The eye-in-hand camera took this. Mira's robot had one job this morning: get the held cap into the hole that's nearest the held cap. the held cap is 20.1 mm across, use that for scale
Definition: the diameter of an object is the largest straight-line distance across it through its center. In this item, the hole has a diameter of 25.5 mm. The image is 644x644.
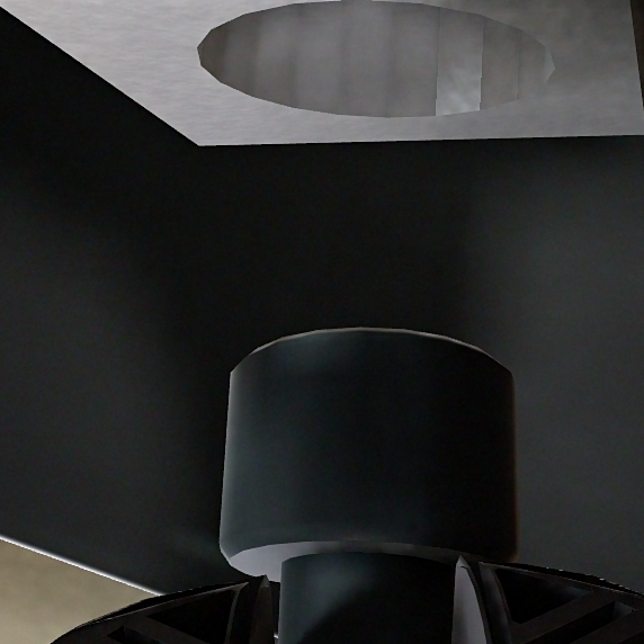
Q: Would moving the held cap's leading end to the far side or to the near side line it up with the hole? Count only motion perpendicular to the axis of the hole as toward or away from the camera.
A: Near side
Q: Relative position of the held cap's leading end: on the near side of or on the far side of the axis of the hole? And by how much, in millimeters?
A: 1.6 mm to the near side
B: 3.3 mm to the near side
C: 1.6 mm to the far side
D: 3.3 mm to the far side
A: C
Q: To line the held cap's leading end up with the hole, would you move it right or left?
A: Left
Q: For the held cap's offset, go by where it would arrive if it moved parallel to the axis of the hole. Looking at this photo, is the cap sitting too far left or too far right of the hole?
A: It's sitting too far right.
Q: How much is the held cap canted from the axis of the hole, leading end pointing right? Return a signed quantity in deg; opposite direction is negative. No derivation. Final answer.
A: -1
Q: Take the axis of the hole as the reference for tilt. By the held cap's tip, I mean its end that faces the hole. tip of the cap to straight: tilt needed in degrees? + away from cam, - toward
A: -15°
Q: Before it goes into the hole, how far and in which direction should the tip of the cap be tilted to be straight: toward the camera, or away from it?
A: 15° toward the camera
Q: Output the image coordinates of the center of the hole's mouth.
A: (373, 66)
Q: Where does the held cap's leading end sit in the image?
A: (372, 373)
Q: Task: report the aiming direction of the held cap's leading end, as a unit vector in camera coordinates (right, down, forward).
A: [0.05, -0.93, 0.36]
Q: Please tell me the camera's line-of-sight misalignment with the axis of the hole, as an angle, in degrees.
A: 72°
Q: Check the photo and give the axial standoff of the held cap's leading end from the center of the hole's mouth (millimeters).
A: 22.1 mm
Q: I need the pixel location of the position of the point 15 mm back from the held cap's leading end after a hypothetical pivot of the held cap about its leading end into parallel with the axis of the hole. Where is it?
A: (360, 585)
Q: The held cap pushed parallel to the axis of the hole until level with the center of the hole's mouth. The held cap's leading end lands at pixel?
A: (388, 74)
